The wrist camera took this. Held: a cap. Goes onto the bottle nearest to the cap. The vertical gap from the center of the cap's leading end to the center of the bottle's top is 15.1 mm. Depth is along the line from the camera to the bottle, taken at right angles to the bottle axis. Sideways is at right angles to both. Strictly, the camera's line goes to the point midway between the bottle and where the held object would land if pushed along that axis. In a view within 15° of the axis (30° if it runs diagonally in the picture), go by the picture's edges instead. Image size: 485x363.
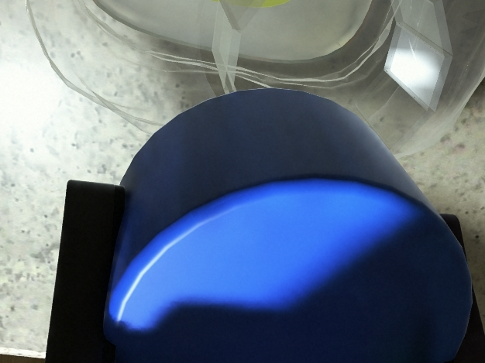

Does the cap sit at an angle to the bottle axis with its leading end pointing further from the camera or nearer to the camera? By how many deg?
1 degree nearer

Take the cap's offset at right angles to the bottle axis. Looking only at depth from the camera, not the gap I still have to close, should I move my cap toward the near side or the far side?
Toward the near side.

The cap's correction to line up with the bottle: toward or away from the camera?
Toward

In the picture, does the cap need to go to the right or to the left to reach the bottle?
It needs to go to the right.
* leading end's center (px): (258, 222)
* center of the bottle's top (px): (339, 73)
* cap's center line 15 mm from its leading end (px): (277, 285)
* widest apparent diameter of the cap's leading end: 287 px
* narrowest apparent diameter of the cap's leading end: 239 px
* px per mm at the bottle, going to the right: 6.6
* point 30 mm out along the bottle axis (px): (408, 155)
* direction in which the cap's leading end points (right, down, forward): [-0.15, -0.53, 0.83]
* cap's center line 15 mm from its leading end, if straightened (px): (276, 283)
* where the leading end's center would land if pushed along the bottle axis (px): (244, 175)
